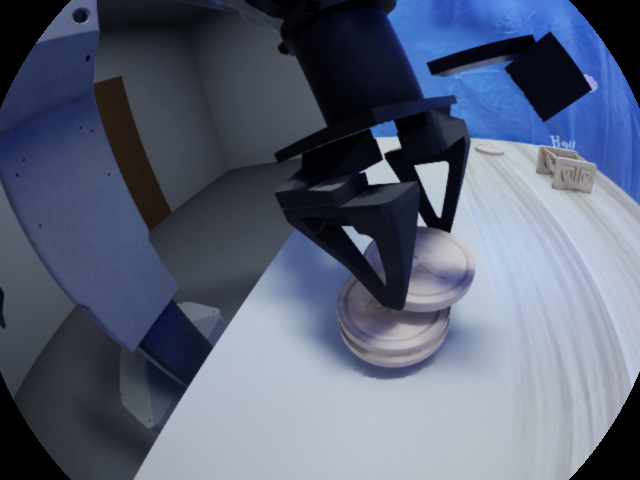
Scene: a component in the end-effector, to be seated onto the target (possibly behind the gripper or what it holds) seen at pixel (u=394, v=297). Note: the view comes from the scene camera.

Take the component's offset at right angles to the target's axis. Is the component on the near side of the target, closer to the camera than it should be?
No
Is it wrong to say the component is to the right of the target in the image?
No
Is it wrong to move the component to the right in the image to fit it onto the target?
Yes
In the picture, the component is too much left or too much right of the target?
Too much right
